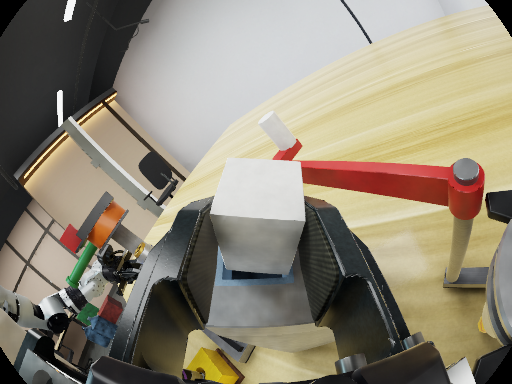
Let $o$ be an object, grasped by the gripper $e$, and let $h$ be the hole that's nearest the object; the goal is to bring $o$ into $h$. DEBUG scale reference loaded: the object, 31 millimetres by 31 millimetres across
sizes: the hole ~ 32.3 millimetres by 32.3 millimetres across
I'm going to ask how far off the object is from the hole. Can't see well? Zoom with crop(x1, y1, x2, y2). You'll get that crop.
crop(170, 140, 350, 320)
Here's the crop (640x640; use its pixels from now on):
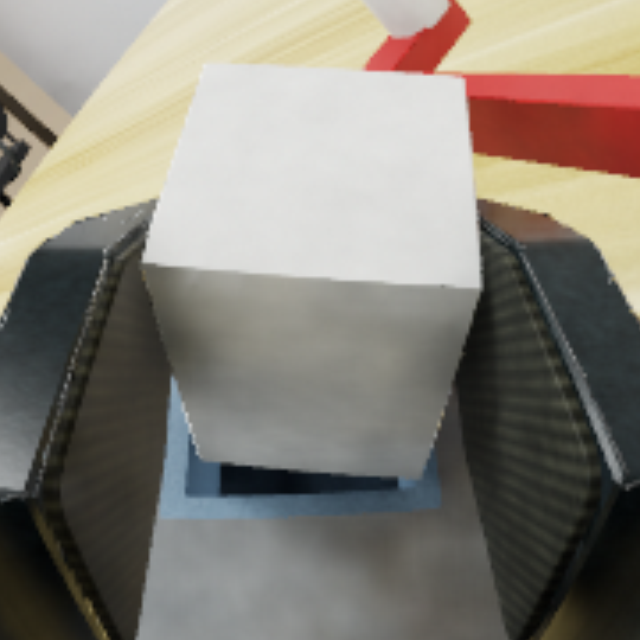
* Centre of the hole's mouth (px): (297, 396)
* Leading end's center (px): (319, 377)
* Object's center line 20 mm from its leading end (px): (320, 300)
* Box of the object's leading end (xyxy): [199, 287, 423, 479]
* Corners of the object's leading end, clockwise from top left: (233, 287), (423, 300), (421, 479), (199, 460)
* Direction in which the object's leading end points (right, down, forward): [0.01, 0.70, 0.71]
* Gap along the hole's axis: 2.5 mm
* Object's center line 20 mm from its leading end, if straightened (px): (312, 295)
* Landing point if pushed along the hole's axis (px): (320, 385)

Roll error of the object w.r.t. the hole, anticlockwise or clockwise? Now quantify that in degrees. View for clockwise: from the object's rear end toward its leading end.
7° clockwise

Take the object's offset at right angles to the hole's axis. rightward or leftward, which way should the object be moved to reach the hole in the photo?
leftward

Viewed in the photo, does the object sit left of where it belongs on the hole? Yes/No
No

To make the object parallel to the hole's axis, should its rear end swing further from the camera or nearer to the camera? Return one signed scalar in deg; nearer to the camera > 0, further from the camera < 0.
-2

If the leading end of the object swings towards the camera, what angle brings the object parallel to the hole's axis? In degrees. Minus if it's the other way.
2

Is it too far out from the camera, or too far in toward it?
Too far out from the camera, 1.4 mm.

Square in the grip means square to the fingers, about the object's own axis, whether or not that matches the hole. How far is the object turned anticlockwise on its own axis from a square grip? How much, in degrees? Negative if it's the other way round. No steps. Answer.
-7

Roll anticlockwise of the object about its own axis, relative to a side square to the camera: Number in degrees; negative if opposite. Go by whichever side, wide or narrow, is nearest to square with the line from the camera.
-4
